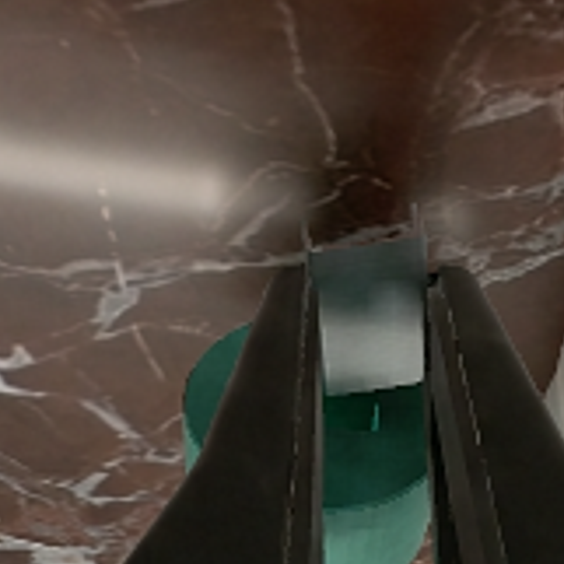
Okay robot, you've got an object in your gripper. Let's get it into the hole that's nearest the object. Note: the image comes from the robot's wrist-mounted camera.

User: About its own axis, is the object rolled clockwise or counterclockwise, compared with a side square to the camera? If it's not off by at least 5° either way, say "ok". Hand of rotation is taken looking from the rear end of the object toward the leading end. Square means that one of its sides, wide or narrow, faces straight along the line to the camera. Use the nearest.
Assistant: Counterclockwise

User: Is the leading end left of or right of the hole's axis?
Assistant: Right

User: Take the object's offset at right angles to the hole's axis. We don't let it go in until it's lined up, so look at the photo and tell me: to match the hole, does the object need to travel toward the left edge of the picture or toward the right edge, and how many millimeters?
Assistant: Toward the left edge, 6 mm

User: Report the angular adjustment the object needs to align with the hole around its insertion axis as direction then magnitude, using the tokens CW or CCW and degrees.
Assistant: CW 13

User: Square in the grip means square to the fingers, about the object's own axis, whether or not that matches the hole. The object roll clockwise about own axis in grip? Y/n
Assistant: No

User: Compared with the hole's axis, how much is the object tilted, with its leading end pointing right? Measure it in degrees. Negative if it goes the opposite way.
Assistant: 9

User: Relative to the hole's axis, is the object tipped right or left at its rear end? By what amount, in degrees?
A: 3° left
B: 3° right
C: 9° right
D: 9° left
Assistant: D

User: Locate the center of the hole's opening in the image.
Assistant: (319,401)

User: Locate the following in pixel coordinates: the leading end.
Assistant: (372,371)

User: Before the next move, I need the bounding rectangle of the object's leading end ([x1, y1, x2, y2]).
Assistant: [317, 346, 429, 396]

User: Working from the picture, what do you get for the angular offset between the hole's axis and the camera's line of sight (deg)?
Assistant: 41

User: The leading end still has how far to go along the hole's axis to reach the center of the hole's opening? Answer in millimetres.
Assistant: 6 mm

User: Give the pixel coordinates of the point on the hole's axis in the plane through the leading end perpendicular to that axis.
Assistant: (323,369)

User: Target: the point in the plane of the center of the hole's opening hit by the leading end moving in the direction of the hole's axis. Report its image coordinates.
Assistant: (367,403)
